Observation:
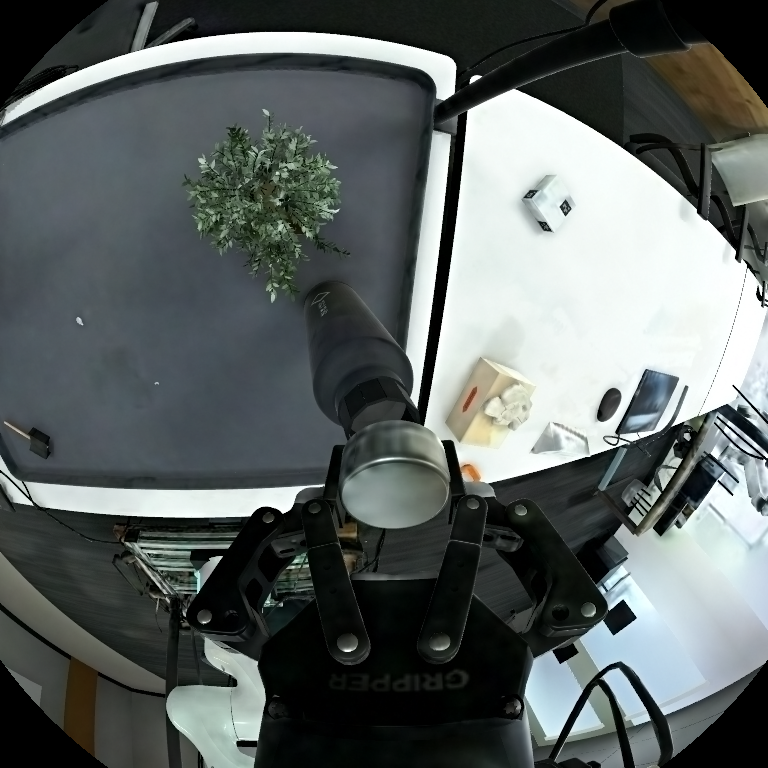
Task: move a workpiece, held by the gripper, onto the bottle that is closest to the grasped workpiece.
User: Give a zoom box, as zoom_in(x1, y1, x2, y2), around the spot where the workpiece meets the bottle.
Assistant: zoom_in(300, 370, 470, 540)
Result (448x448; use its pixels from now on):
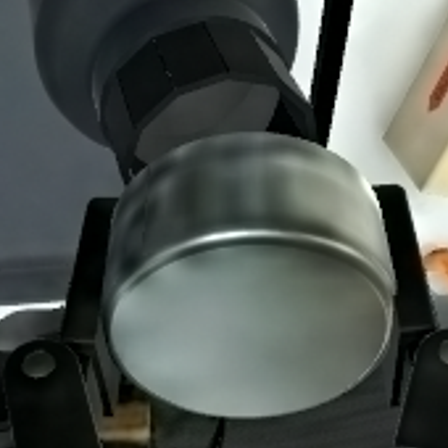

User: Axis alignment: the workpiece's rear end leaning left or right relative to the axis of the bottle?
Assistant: Left

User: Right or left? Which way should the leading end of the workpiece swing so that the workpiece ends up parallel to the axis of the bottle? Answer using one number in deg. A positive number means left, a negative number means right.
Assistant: 14

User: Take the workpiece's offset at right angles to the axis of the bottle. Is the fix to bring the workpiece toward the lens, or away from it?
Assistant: Away from the lens, 4.2 mm.

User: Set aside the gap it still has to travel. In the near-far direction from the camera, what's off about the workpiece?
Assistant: It's too near the camera.

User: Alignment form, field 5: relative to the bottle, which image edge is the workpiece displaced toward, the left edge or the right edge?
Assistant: Left edge

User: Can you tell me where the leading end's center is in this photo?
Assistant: (247, 239)

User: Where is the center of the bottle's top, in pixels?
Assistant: (222, 161)

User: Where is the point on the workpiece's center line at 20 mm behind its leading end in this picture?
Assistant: (251, 321)

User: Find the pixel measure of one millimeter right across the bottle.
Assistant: 4.7

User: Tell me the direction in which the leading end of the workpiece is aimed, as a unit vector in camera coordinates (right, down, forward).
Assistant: [-0.01, -0.51, 0.86]

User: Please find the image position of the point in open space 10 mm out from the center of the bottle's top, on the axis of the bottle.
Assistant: (235, 190)

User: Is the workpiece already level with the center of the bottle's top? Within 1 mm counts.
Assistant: No

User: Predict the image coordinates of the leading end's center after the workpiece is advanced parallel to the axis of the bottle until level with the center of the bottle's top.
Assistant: (208, 150)
